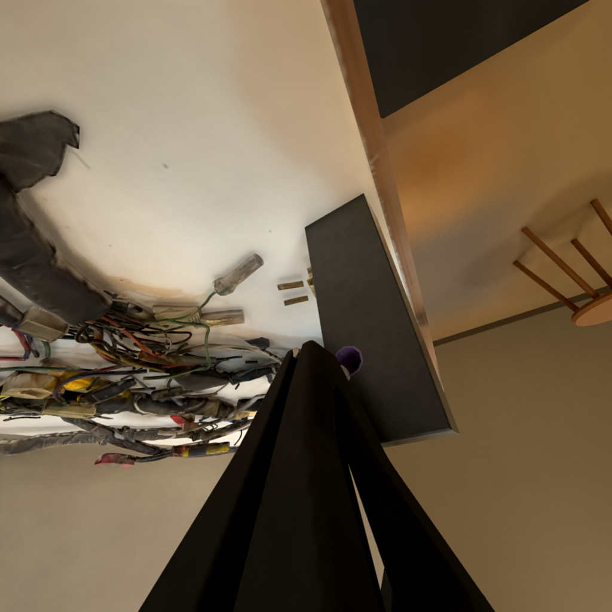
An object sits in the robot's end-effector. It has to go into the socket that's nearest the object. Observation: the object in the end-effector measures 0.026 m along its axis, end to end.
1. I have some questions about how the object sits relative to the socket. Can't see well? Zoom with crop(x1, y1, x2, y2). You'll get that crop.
crop(280, 320, 390, 430)
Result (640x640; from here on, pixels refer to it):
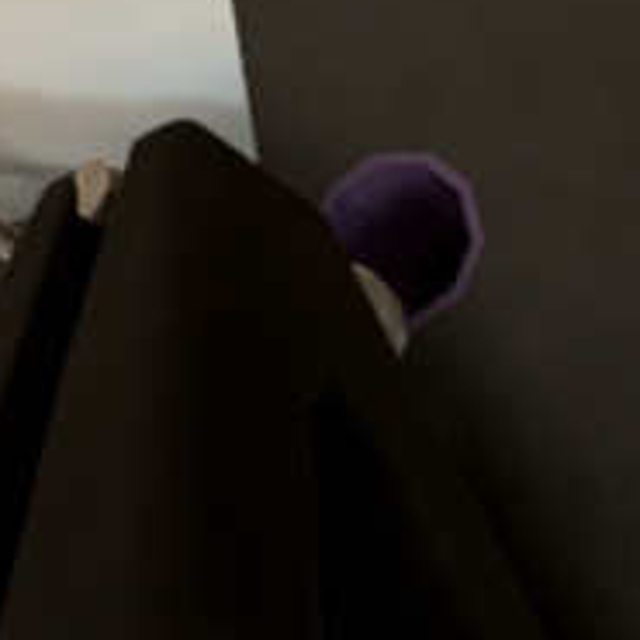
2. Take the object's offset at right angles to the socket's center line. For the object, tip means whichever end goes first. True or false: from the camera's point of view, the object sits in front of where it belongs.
True
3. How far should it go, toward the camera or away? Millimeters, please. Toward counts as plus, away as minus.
-3.9 mm
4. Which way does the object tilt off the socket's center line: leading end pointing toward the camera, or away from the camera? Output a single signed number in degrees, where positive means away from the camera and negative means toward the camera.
-12
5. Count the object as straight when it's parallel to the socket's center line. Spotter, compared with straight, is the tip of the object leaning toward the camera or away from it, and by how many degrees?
Toward the camera, 12°
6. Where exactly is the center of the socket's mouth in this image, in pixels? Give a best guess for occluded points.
(393, 239)
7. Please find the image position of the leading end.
(382, 336)
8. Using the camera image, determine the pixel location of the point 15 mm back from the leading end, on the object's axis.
(224, 260)
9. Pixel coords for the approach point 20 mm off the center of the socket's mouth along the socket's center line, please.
(243, 146)
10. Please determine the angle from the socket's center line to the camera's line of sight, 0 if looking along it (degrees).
29
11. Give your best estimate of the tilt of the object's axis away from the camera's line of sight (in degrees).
40
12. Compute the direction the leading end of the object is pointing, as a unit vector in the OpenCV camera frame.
[0.68, 0.44, 0.58]
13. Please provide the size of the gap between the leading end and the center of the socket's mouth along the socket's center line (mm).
2.7
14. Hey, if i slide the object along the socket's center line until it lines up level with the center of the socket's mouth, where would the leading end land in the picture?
(399, 346)
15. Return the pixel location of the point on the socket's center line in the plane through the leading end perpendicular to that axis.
(375, 228)
